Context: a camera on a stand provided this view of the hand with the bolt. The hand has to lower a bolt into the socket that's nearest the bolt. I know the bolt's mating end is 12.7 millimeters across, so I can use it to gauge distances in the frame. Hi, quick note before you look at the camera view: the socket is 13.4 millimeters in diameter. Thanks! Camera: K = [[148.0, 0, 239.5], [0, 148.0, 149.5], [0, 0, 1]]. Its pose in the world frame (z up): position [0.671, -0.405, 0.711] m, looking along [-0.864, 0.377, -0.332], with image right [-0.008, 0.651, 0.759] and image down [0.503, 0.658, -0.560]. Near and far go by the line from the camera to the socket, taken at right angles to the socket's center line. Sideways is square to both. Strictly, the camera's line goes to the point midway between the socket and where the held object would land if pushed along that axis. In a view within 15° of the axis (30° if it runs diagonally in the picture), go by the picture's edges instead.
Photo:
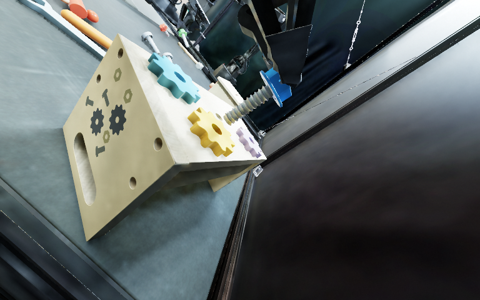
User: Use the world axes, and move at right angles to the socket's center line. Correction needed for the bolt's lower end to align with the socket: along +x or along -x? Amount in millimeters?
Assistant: Unclear from this view: somewhere between 6.0 mm -x and 4.0 mm +x. A closer look or another angle would help.
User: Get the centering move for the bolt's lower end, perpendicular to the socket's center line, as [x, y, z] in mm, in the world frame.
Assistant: [0.4, -0.2, 0.0]
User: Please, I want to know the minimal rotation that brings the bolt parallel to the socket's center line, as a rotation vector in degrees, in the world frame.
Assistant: [6, 0, 0]
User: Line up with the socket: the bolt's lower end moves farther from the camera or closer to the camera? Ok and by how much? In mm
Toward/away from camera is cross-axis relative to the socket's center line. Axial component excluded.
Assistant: Hard to tell from this view: probably between 3.0 mm closer and 9.0 mm farther. A closer look or another angle would help.
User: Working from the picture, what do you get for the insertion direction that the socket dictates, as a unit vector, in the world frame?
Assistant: [0.00, 0.00, -1.00]
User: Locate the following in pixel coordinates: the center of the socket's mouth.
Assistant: (217, 129)
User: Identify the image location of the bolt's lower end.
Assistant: (226, 121)
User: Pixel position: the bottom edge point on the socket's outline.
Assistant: (221, 134)
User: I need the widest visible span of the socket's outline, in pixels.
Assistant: 14 px
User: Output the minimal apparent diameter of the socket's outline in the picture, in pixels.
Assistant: 5 px
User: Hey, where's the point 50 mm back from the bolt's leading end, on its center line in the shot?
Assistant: (273, 88)
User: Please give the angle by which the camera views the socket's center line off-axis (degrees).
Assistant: 68.7 degrees
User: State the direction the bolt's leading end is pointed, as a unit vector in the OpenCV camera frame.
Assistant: [-0.82, 0.49, 0.29]
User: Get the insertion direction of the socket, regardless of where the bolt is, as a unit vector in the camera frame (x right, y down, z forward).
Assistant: [-0.76, 0.56, 0.33]
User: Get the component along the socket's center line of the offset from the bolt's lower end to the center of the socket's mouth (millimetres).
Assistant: 12.5 mm
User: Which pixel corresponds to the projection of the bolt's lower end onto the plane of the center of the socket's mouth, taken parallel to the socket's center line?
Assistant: (217, 129)
